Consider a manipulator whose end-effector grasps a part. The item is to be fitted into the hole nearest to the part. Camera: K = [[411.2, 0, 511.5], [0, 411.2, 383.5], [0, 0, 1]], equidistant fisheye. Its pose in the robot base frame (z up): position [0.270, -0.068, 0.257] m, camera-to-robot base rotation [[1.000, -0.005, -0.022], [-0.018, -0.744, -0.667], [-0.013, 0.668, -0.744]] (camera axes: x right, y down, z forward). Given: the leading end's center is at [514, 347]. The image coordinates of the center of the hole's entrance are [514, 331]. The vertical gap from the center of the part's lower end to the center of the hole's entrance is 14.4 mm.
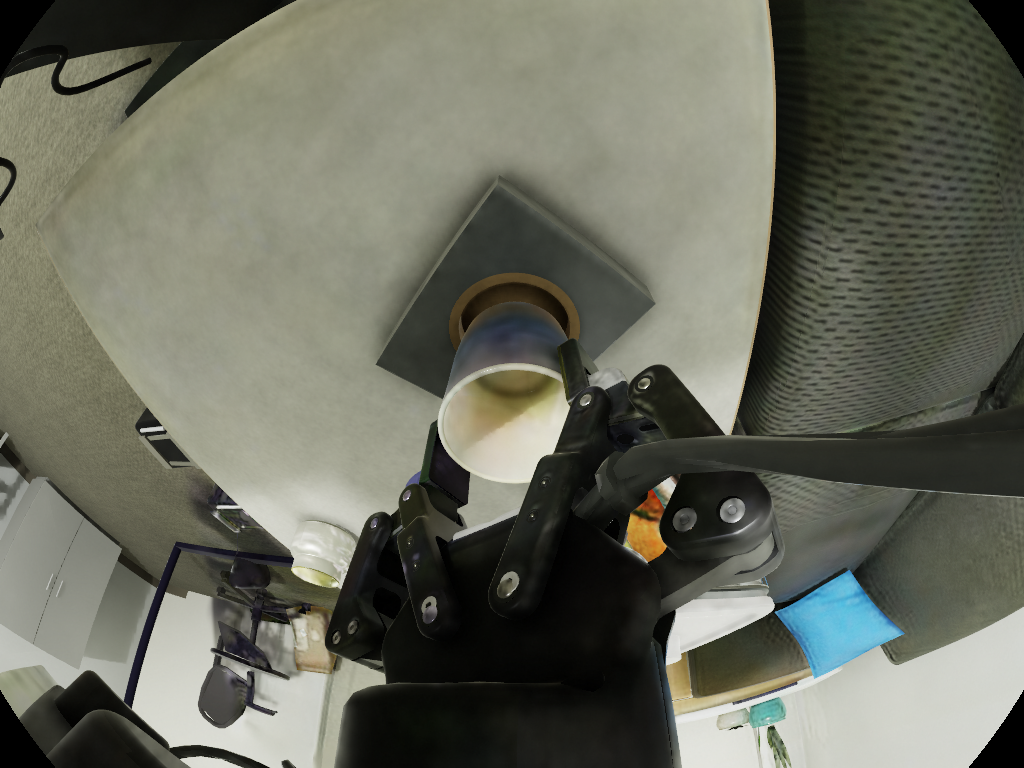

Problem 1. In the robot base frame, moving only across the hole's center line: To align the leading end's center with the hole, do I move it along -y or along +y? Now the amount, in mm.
+y, 0.3 mm
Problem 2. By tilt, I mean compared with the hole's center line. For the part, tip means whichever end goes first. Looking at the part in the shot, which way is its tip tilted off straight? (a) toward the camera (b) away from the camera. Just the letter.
b
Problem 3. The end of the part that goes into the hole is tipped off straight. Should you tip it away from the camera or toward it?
toward
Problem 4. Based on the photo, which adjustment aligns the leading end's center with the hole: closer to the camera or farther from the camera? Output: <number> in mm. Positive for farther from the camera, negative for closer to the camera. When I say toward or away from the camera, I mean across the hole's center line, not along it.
-0.3
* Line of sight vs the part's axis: 30 degrees
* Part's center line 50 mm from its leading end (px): [515, 406]
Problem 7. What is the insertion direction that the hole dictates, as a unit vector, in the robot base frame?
[0.00, 0.00, -1.00]
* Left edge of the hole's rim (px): [458, 331]
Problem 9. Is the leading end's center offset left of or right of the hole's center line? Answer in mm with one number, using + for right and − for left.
0.4
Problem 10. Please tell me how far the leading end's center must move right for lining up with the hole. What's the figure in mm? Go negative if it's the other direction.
-0.4
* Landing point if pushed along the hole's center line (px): [515, 332]
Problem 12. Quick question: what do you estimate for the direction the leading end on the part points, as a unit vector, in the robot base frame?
[-0.01, -0.13, -0.99]
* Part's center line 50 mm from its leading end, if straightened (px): [513, 417]
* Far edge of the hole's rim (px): [513, 374]
